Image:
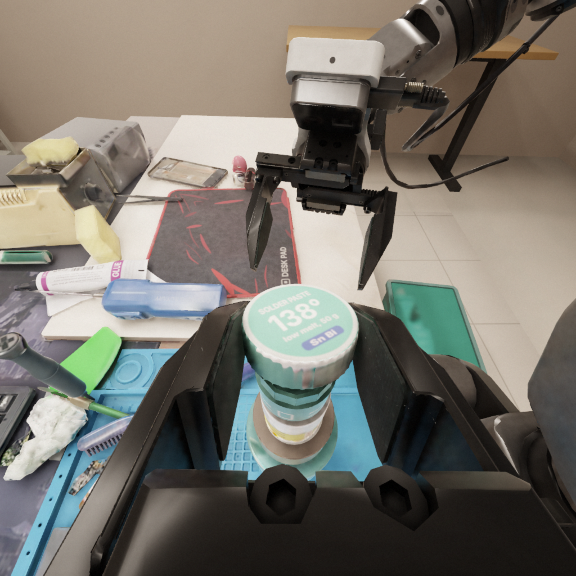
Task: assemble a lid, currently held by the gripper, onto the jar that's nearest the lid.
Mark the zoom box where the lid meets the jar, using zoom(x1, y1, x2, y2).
zoom(190, 280, 370, 460)
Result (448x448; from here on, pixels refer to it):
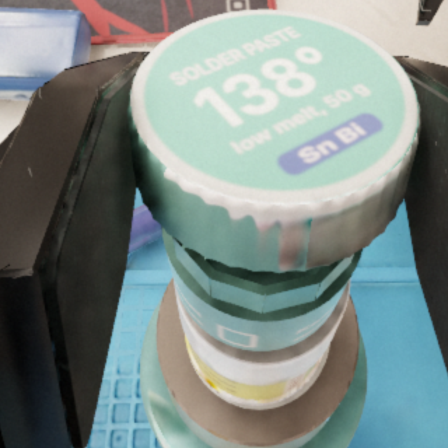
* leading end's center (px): (269, 154)
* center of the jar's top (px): (265, 190)
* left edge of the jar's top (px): (165, 178)
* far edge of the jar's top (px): (275, 104)
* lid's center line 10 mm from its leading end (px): (273, 101)
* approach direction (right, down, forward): [-0.02, 0.63, 0.77]
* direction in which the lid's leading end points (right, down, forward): [-0.03, 0.81, 0.58]
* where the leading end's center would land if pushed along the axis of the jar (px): (264, 200)
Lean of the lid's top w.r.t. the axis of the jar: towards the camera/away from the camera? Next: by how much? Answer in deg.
away, 15°
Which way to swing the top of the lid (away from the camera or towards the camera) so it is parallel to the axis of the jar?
towards
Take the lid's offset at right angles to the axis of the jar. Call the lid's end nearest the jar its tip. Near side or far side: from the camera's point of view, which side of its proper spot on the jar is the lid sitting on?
Near side
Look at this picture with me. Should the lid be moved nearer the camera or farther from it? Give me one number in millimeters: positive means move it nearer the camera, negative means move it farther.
-1.7 mm
